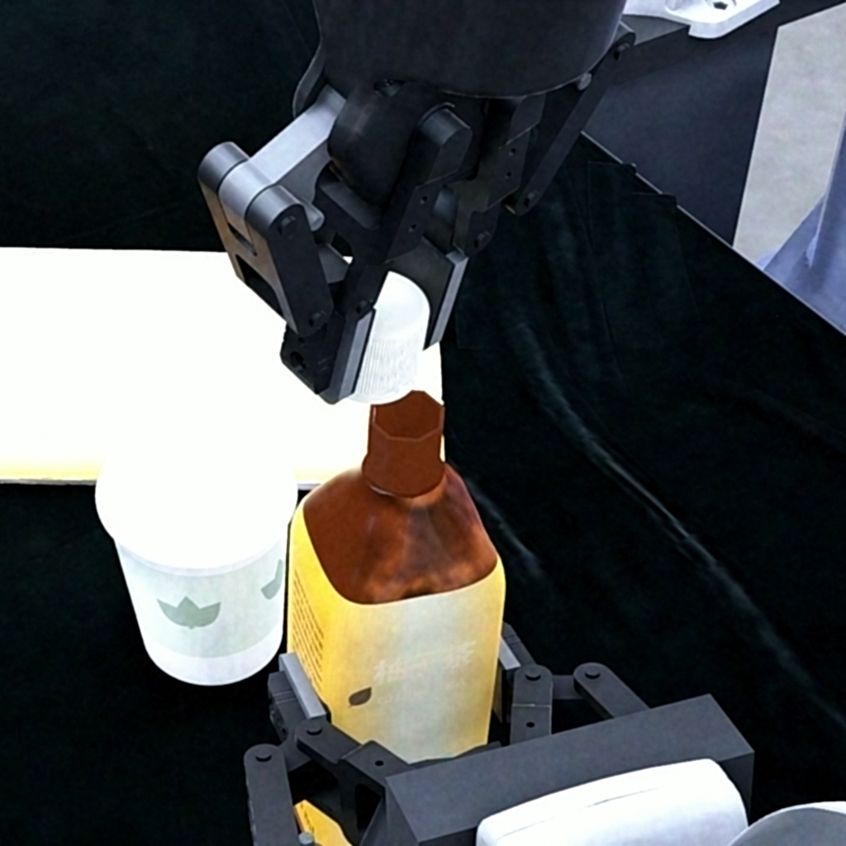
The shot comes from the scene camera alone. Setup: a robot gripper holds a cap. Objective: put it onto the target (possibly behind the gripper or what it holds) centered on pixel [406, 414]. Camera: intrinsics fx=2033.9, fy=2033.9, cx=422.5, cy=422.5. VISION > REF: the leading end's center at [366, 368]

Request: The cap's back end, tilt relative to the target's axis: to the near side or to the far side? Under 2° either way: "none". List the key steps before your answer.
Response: Leading end at [366, 368]
20 mm back along its center line: [375, 315]
If it were straight, that would be at [369, 315]
The difference has a component of 0.1 px to the near side
At about 2.41 px/mm, that's 0.1 / 2.41 = 0.0 mm
Its back end leans asin(0.0 / 20) = 0° that way
=> none
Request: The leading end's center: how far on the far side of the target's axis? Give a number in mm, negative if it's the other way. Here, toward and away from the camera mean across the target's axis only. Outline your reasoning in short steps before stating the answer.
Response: Leading end at [366, 368], target at [406, 414]
Gap along the axis ≈ 20.3 mm
Pushed straight on, it lands at [364, 419]
Its miss has a component of 7.1 px to the near side
Scale that way ≈ 2.42 px/mm
Offset = 7.1 / 2.42 = 2.9 mm
=> -2.9
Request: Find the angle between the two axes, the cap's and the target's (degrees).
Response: 5
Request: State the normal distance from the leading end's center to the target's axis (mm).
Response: 12.5
